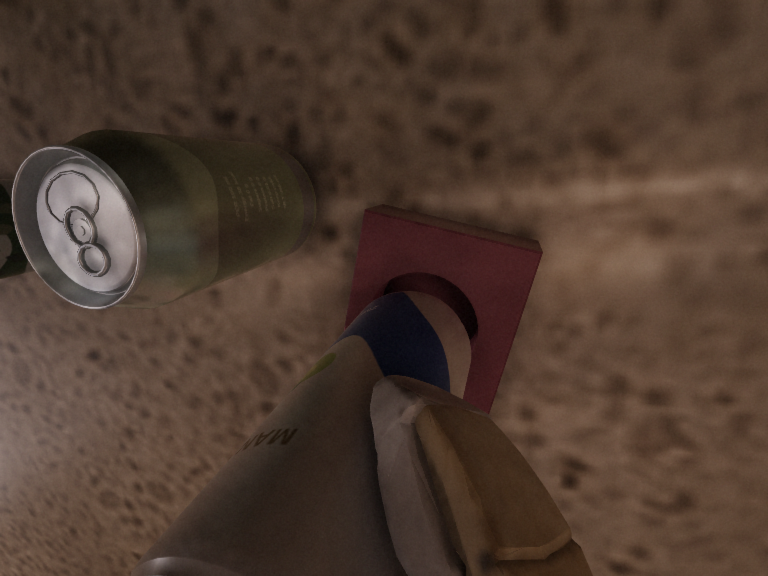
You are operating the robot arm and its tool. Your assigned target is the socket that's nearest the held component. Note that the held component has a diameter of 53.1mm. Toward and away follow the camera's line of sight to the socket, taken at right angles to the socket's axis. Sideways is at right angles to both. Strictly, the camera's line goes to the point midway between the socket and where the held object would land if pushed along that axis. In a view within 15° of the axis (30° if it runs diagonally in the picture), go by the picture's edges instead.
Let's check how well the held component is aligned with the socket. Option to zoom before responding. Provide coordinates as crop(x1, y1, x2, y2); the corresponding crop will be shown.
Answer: crop(230, 156, 650, 576)
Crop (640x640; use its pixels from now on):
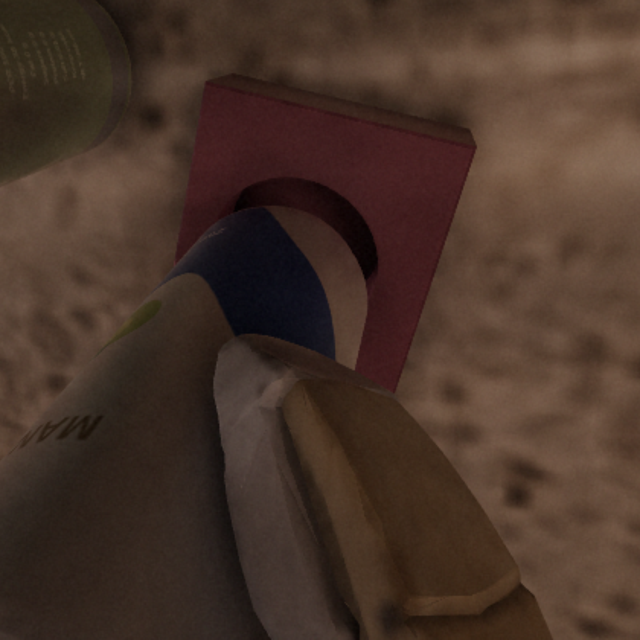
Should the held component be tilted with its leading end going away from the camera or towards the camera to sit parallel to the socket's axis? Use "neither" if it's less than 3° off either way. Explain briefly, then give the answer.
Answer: If it were straight, the held component would be seen about 26° from end-on
It's seen about 31° from end-on
Its tail end leans 31 - 26 = 5° away from the camera, so its leading end points towards the camera
Final answer: Away
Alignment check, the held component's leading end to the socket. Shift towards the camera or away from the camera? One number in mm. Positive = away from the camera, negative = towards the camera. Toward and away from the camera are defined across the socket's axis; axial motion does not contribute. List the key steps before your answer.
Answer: Leading end at (281, 278), socket at (290, 260)
Gap along the axis ≈ 21.3 mm
Pushed straight in, it lands at (295, 253)
Its miss has a component of 8.5 px towards the camera
Scale that way ≈ 2.73 px/mm
Offset = 8.5 / 2.73 = 3.1 mm
Final answer: +3.1
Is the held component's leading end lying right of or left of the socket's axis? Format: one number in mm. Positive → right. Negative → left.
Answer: +0.4
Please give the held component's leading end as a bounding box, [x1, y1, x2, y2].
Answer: [207, 204, 361, 346]
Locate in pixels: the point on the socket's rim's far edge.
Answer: (254, 325)
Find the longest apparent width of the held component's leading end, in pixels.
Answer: 159
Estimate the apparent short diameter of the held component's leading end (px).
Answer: 135
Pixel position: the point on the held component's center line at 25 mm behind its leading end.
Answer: (259, 320)
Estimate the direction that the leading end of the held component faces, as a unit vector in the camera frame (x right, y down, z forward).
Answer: [0.30, -0.34, 0.89]
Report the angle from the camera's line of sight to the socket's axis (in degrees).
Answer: 24
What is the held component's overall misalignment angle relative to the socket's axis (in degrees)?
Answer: 4
